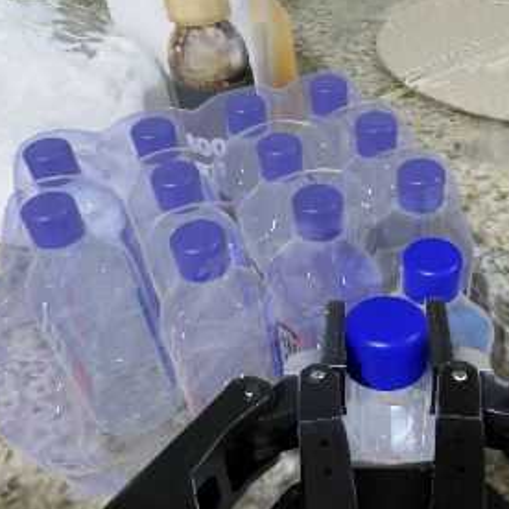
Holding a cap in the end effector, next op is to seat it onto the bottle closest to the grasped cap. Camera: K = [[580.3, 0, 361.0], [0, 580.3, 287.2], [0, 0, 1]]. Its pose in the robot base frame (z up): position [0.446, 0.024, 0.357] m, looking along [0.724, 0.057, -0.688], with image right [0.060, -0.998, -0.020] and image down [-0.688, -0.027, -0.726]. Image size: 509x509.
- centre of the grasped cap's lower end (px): [385, 362]
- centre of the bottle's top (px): [380, 392]
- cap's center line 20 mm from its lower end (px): [386, 317]
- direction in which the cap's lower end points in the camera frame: [0.01, 0.82, 0.57]
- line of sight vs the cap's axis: 48°
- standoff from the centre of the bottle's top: 0.0179 m
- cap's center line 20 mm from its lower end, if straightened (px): [386, 323]
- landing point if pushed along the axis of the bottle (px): [385, 392]
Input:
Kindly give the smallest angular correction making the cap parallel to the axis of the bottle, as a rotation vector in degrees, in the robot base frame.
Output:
[0, -9, 0]
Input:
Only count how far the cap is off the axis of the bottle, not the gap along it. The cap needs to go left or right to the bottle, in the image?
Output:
Left
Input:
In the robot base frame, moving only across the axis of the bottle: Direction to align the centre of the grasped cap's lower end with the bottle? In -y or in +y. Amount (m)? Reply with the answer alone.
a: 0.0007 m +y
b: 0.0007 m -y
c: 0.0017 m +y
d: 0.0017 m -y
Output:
c
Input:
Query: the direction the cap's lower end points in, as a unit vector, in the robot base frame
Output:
[-0.15, 0.00, -0.99]
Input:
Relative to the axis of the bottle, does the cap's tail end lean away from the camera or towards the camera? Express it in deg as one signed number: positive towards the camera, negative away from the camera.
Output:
-9
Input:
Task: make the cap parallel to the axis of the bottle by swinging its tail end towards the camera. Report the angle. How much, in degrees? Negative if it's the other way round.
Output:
9
